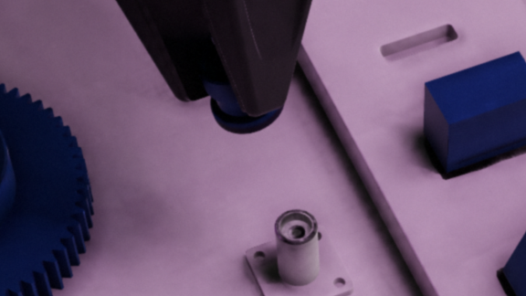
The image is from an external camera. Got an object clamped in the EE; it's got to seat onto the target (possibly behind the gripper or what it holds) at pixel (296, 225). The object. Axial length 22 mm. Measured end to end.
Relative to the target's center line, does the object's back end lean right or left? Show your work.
Bottom at [249, 105]
10 mm back along its center line: [235, 72]
If it were straight, that would be at [246, 70]
The difference has a component of 10.5 px left
At about 5.55 px/mm, that's 10.5 / 5.55 = 1.9 mm
Its back end leans asin(1.9 / 10) = 11° that way, so its bottom points right
So: Left

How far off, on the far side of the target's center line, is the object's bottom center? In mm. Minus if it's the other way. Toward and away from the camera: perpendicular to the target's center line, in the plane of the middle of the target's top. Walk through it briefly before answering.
Bottom at [249, 105], target at [296, 225]
Gap along the axis ≈ 27.7 mm
Pushed straight on, it lands at [258, 195]
Its miss has a component of 33.7 px away from the camera
Scale that way ≈ 4.13 px/mm
Offset = 33.7 / 4.13 = 8.2 mm
So: 8.2
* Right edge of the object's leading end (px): [285, 98]
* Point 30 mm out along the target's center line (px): [289, 129]
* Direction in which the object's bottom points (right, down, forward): [0.22, 0.57, 0.79]
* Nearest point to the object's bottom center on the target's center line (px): [290, 137]
